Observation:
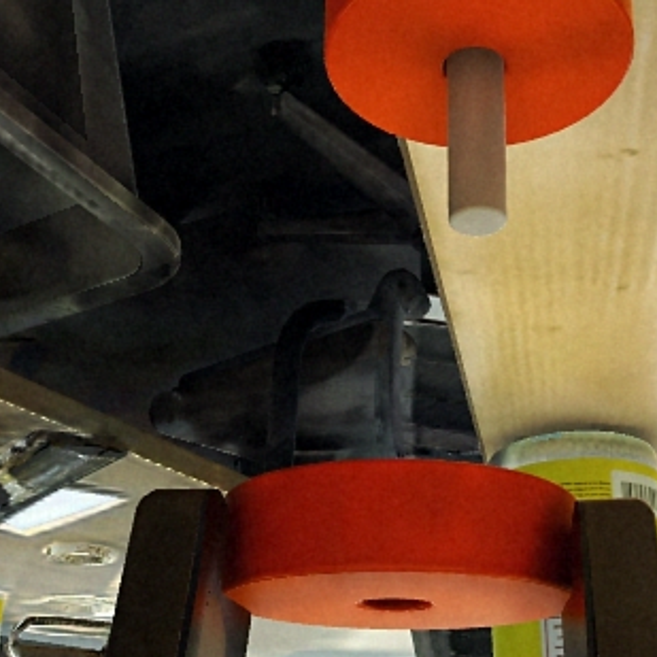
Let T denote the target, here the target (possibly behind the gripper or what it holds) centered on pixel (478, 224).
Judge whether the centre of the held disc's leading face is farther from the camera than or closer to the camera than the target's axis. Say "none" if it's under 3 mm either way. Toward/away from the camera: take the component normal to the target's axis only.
none
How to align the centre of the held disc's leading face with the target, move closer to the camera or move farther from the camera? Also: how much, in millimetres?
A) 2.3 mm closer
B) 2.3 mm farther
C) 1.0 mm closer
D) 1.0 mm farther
B
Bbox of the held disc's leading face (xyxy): [222, 456, 579, 545]
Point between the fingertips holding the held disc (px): (397, 532)
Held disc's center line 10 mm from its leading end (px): (400, 603)
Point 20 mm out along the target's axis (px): (480, 387)
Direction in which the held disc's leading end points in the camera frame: [0.01, -0.96, 0.29]
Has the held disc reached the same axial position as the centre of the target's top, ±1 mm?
No
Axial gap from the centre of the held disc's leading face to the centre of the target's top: 34.0 mm
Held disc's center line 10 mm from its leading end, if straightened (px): (400, 603)
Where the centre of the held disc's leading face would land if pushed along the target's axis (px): (402, 215)
